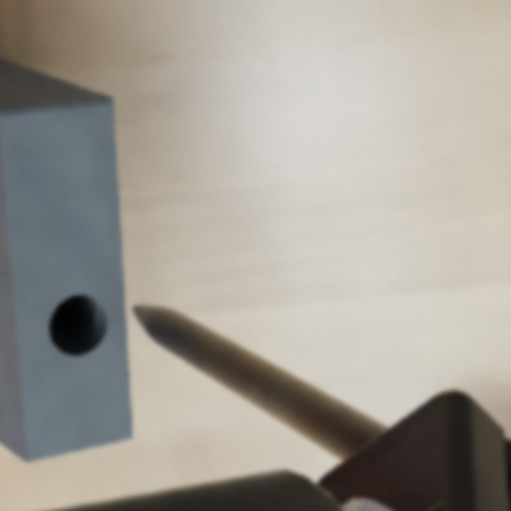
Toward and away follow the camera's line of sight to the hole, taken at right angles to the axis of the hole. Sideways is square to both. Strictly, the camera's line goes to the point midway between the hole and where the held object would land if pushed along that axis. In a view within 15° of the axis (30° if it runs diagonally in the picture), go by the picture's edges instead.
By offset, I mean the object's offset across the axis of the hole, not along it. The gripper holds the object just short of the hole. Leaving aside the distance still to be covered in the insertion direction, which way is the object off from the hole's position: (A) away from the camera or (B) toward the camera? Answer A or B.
A

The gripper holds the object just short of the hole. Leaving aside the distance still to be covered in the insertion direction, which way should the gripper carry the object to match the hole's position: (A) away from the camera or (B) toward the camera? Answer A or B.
B

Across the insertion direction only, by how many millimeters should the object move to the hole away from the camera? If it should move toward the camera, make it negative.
-6.9 mm

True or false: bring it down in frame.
True

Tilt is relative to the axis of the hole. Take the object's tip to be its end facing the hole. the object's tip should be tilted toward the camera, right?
yes

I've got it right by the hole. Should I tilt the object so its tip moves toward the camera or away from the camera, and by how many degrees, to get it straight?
Tip toward the camera, 15°

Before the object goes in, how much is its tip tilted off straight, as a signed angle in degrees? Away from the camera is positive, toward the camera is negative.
+15°
